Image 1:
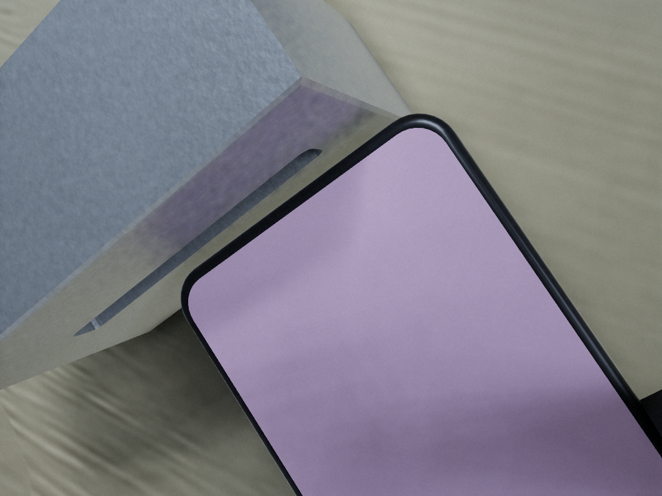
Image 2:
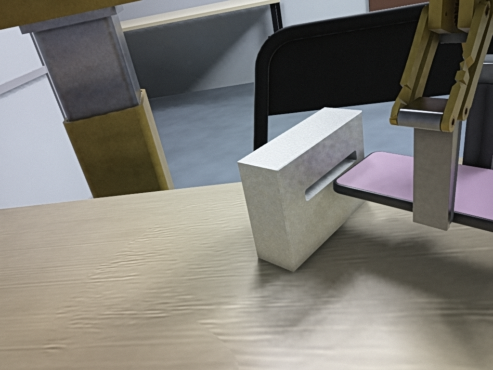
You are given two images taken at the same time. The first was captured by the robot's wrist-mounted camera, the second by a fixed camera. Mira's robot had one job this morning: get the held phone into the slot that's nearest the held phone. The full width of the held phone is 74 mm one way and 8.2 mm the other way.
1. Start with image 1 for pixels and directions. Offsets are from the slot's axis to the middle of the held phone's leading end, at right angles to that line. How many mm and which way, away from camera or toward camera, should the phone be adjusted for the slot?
4.6 mm away from the camera.
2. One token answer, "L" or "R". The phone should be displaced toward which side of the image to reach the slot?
L
